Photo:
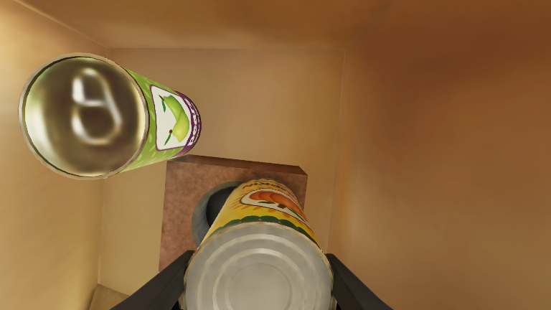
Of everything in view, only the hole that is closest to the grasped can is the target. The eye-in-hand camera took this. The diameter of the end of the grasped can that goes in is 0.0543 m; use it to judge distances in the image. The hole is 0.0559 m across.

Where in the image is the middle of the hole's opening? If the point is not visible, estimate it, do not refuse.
(237, 226)
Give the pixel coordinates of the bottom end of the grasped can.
(262, 216)
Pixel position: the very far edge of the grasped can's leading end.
(255, 254)
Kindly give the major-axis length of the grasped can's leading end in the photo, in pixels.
79
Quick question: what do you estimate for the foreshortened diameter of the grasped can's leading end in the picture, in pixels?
77
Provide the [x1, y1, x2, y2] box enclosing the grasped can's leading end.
[222, 177, 301, 254]
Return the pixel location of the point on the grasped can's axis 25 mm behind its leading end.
(261, 230)
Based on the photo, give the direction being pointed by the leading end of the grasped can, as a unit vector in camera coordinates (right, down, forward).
[-0.04, -0.08, 1.00]
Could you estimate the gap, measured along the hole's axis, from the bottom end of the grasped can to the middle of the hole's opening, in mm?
1
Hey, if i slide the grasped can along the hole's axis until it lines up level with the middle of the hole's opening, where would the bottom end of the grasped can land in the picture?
(262, 216)
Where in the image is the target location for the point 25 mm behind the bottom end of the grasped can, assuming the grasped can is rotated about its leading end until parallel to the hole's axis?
(261, 230)
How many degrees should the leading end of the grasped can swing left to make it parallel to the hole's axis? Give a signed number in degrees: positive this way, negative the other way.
0
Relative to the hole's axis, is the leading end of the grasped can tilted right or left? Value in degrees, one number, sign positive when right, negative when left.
0
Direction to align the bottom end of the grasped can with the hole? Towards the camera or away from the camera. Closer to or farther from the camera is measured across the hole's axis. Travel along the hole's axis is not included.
Away
